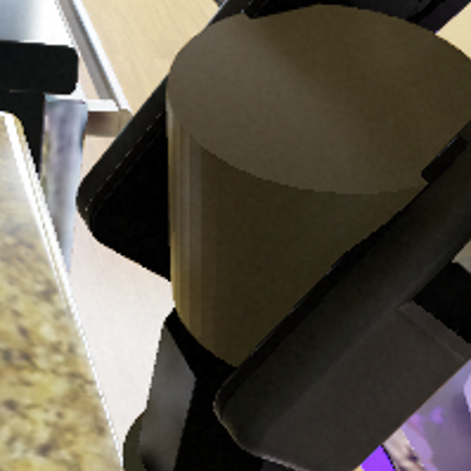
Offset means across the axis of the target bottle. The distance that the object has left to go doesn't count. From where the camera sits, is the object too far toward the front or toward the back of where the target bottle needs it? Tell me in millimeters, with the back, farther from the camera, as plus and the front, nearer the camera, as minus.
+3 mm
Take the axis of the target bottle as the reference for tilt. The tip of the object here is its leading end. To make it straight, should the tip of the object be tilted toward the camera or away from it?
The tip should be tilted 9° toward the camera.
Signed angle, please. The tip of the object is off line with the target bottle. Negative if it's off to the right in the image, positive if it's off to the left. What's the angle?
-8°
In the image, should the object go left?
Yes
